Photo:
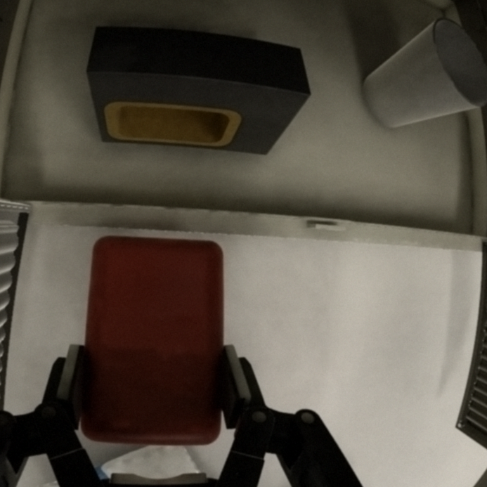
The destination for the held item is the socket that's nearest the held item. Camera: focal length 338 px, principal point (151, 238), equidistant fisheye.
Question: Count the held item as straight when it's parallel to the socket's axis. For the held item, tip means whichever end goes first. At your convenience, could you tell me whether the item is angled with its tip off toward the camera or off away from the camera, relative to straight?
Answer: Away
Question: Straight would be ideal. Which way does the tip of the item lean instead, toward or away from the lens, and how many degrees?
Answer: Away from the lens, 6°
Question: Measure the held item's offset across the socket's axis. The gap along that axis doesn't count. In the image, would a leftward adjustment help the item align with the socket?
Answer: No
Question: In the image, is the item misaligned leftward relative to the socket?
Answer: Yes
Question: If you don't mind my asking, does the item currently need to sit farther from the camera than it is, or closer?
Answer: farther
